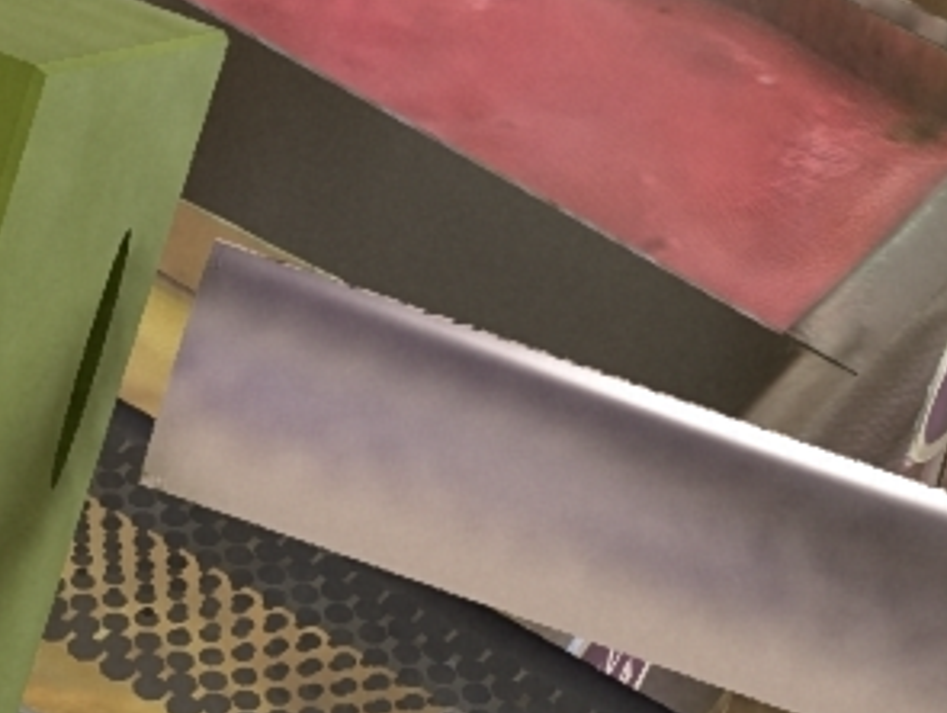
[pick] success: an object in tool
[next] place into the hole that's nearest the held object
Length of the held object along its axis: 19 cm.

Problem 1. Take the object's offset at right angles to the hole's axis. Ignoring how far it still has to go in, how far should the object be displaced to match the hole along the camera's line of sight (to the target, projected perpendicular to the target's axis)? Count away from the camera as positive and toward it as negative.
-4.2 mm
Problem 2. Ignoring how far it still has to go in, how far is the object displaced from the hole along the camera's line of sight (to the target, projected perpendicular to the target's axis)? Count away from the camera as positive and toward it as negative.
+4.2 mm
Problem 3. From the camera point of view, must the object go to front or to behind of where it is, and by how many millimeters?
To front, 4.2 mm
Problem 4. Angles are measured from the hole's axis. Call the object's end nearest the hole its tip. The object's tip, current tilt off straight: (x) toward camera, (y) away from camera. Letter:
x
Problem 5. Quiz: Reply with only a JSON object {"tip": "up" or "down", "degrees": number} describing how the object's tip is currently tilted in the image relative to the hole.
{"tip": "down", "degrees": 2}
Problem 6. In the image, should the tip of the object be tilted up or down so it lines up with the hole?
up
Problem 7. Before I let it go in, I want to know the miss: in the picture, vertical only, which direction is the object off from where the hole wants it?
Up
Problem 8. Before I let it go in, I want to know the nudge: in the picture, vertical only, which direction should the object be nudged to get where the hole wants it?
Down
